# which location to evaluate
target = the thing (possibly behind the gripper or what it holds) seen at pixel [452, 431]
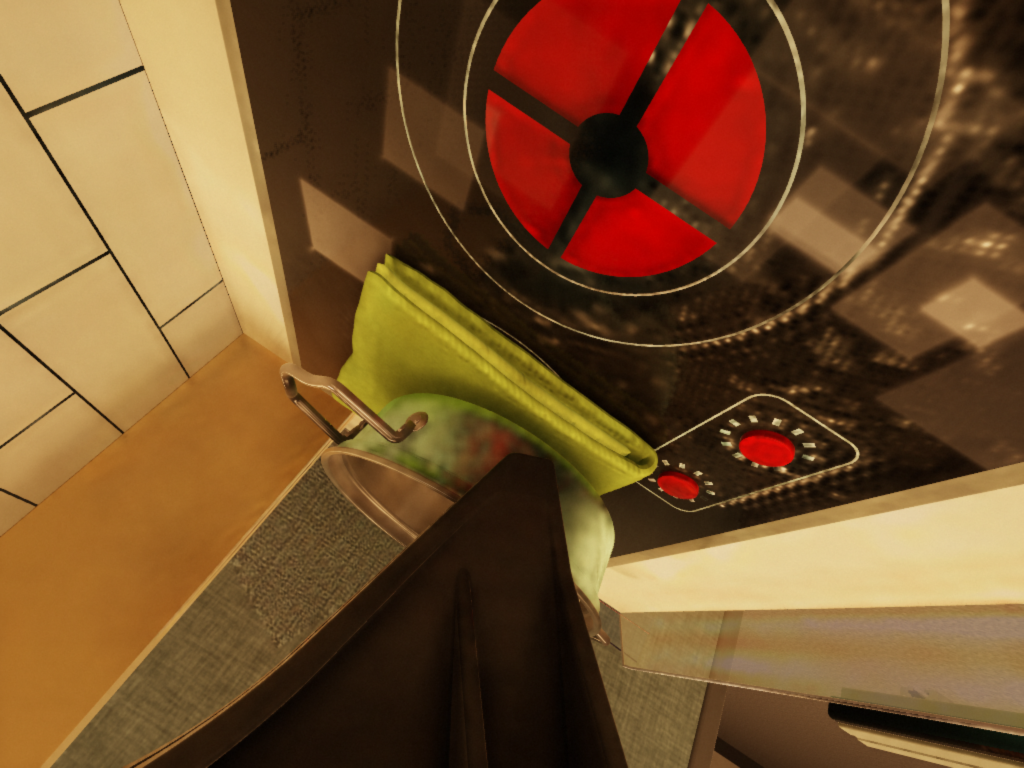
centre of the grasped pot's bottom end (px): (497, 473)
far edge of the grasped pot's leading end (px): (473, 500)
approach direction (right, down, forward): [0.47, -0.71, 0.53]
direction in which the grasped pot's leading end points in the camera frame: [0.48, -0.71, 0.52]
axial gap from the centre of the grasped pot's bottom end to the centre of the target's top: 8.1 mm
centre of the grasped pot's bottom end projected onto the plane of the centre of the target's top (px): (508, 455)
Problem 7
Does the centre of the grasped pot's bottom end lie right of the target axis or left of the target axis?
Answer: right
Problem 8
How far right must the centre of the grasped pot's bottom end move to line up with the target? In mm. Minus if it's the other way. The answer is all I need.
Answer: -21.8
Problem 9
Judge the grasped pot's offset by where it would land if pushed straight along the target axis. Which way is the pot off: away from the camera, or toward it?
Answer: toward
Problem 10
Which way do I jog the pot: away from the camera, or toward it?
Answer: away
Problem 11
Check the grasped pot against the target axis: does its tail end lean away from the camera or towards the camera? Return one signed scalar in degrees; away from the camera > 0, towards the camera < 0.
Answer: 1
